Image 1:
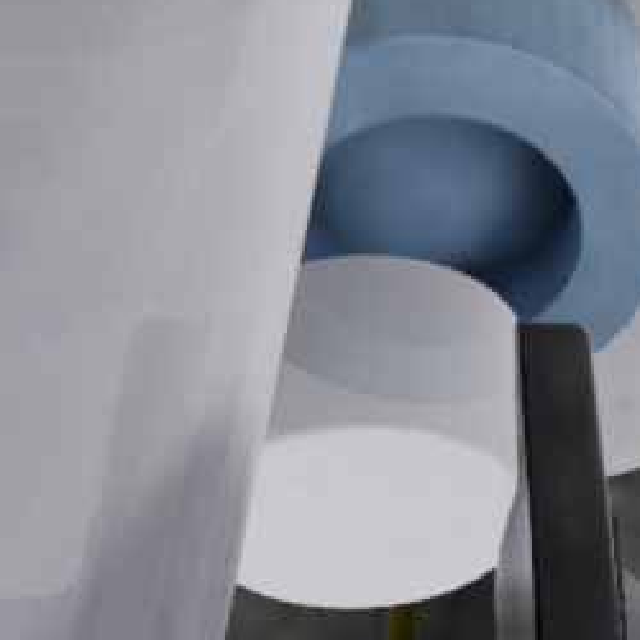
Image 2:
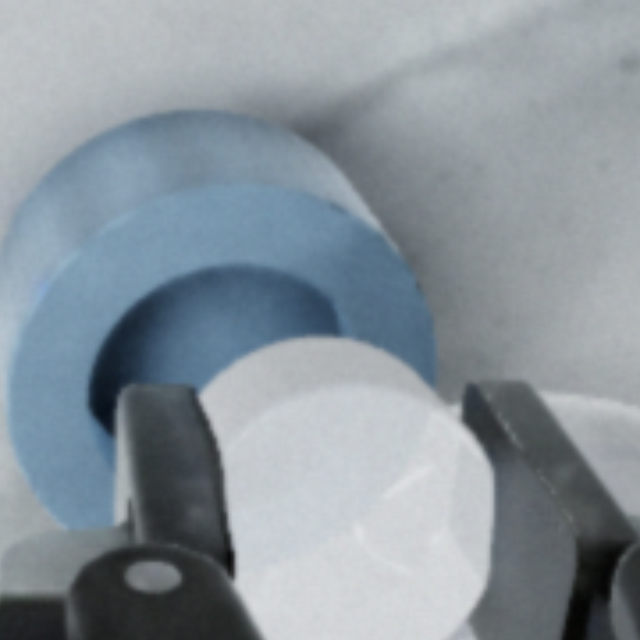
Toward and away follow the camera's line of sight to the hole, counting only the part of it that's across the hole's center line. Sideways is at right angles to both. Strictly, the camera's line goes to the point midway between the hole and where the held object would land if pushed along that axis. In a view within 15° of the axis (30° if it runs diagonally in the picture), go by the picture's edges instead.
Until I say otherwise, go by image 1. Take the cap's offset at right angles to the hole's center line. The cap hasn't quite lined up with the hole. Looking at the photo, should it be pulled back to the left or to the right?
It should be pulled back to the right.
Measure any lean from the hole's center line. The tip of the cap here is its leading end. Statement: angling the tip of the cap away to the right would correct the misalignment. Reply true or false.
true
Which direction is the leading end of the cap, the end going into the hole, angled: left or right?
left
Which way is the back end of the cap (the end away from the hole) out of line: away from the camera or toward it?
Away from the camera
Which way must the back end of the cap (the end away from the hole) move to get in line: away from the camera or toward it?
Toward it
